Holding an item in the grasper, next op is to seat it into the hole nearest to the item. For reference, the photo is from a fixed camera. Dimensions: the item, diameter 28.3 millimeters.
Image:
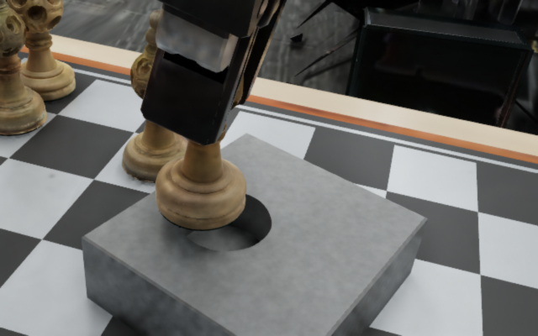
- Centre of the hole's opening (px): [224, 218]
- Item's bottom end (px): [200, 202]
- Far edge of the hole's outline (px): [225, 189]
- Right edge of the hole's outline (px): [271, 220]
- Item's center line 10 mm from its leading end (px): [201, 176]
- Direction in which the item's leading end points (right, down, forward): [-0.11, 0.82, 0.56]
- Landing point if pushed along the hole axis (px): [199, 222]
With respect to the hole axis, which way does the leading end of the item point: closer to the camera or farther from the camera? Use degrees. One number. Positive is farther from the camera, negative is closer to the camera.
-0.6
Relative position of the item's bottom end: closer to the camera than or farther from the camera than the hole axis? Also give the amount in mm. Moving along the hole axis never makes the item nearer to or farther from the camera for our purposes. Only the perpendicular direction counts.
2.7 mm closer
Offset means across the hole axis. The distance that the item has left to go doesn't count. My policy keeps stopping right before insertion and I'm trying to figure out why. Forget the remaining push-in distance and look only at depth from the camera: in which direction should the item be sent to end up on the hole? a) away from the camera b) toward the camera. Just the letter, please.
a
